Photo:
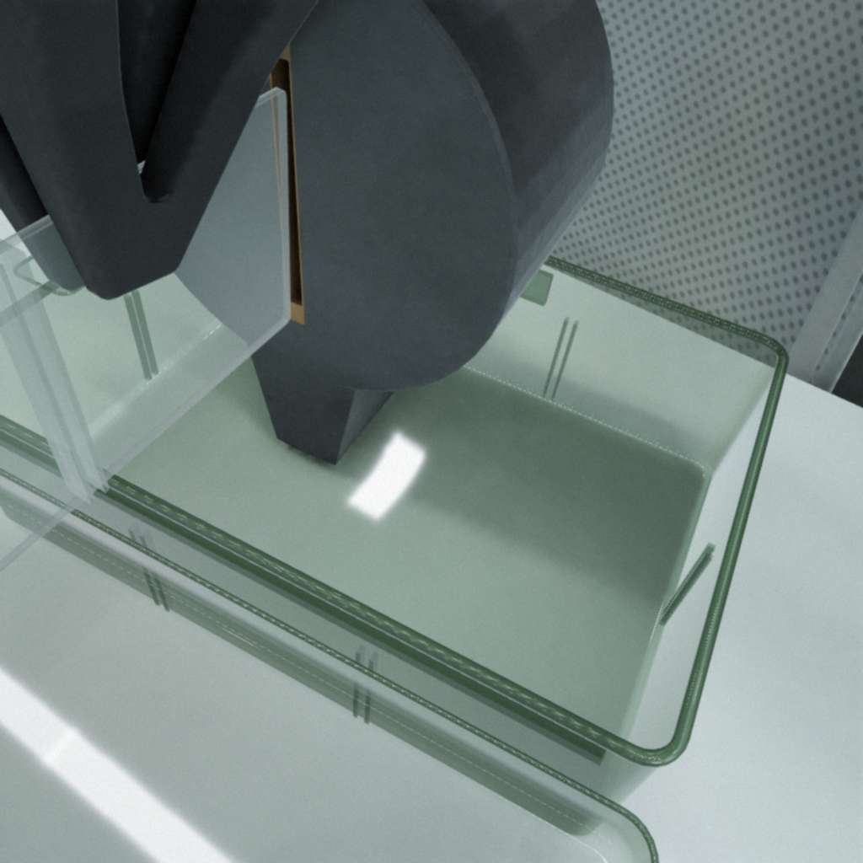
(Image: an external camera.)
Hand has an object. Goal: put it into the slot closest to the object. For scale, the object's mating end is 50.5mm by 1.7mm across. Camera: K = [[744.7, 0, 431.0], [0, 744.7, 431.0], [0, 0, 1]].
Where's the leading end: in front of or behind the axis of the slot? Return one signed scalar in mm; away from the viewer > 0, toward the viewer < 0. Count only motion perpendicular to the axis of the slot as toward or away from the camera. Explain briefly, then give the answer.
Leading end at (285, 218), slot at (288, 196)
Gap along the axis ≈ 9.0 mm
Pushed straight in, it lands at (312, 197)
Its miss has a component of 19.2 px toward the viewer
Scale that way ≈ 3.6 px/mm
Offset = 19.2 / 3.6 = 5.3 mm
Answer: -5.3
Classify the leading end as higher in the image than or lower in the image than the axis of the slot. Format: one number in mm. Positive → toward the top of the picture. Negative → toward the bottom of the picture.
-2.9
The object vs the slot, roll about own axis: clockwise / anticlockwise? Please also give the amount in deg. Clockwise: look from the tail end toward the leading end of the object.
4 degrees clockwise
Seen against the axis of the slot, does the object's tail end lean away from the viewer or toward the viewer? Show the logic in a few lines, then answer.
Leading end at (285, 218)
50 mm back along its center line: (72, 375)
If it were straight, that would be at (86, 377)
The difference has a component of 9.1 px away from the viewer
At about 3.0 px/mm, that's 9.1 / 3.0 = 3.0 mm
Its tail end leans asin(3.0 / 50) = 3° that way, so its leading end points toward the viewer
Answer: Away
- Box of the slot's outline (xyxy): [269, 56, 302, 306]
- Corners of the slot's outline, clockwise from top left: (269, 56), (288, 62), (302, 306), (287, 300)
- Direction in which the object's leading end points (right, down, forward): [0.51, -0.63, 0.59]
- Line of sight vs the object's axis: 51 degrees
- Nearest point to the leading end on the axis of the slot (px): (260, 217)
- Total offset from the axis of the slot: 6.1 mm
